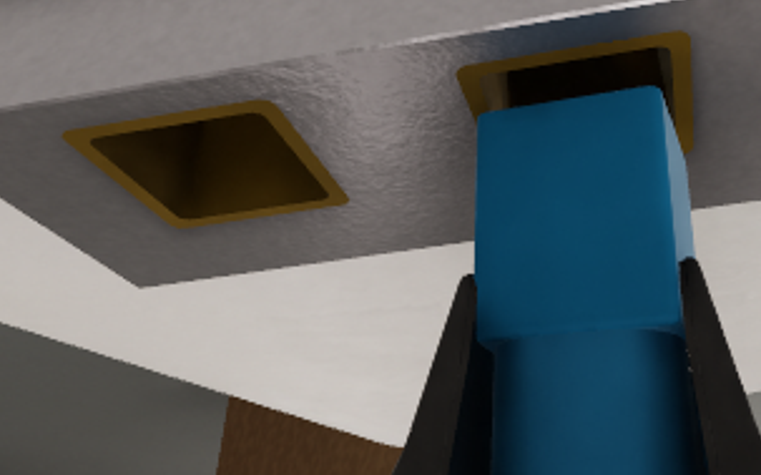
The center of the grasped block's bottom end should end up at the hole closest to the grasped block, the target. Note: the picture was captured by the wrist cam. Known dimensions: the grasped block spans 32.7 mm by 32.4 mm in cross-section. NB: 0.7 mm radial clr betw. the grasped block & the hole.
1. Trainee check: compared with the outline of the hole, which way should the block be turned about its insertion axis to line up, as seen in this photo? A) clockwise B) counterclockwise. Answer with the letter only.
A

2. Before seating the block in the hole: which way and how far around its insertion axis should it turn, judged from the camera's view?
clockwise 7°

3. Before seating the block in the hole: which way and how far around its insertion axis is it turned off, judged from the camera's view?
counterclockwise 7°

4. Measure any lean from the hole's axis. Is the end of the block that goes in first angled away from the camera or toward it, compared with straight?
toward

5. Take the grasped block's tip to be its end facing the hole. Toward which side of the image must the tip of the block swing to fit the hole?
Left

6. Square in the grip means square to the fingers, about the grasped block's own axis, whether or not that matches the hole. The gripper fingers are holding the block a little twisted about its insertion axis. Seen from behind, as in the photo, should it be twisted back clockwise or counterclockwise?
Clockwise

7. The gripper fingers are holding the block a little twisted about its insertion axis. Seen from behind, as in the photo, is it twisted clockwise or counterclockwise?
Counterclockwise
